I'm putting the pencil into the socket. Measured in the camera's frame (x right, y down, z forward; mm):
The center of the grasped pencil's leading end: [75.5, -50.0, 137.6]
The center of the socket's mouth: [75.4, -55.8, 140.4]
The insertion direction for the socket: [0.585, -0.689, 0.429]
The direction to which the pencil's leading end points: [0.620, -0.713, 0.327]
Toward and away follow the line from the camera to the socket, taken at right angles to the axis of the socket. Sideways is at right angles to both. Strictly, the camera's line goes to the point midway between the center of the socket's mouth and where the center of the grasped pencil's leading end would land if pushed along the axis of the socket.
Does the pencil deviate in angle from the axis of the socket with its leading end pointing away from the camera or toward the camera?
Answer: Toward

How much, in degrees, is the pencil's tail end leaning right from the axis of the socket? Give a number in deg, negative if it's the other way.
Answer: -2

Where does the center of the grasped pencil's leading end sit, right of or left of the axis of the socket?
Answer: Right
